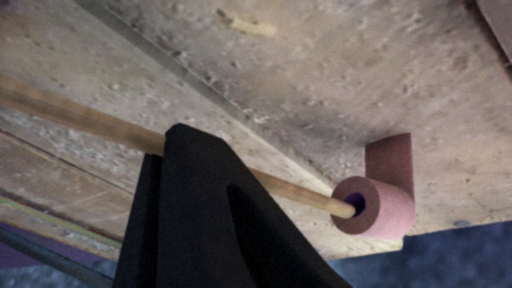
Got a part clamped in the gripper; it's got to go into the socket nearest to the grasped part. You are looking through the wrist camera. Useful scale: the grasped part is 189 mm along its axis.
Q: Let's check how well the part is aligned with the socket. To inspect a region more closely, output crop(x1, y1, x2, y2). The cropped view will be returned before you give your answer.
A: crop(270, 160, 380, 270)
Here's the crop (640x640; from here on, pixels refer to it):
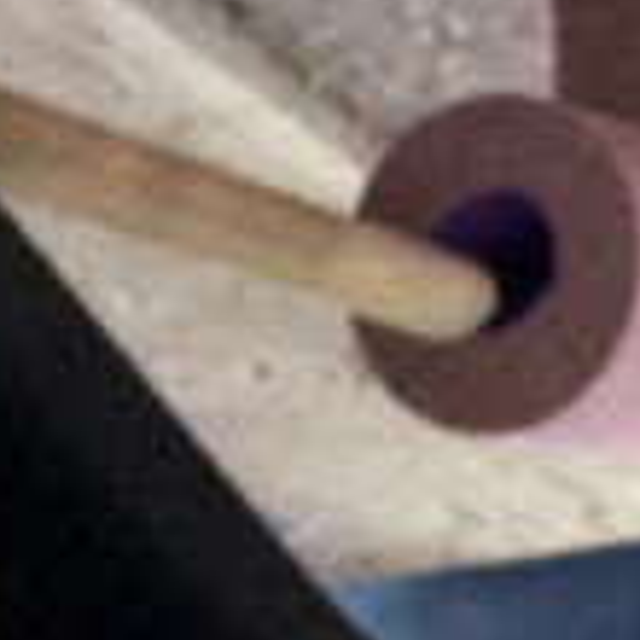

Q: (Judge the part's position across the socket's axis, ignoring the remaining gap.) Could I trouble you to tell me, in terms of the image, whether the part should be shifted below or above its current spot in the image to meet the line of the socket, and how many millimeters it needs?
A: Above, 2.1 mm

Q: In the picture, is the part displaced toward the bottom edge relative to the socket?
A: Yes

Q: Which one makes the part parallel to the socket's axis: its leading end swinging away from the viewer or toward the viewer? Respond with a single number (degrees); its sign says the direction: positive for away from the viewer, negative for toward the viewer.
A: -1

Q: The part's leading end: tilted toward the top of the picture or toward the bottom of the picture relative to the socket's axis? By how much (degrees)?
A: Down, 4°

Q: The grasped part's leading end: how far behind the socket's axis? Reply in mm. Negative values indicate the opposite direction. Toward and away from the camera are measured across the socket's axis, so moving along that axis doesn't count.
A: +0.5
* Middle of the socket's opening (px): (487, 263)
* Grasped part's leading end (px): (458, 301)
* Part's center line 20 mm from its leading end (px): (222, 218)
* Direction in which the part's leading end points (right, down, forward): [0.62, 0.26, 0.74]
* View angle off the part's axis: 32°
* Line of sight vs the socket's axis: 32°
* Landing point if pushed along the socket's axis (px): (469, 304)
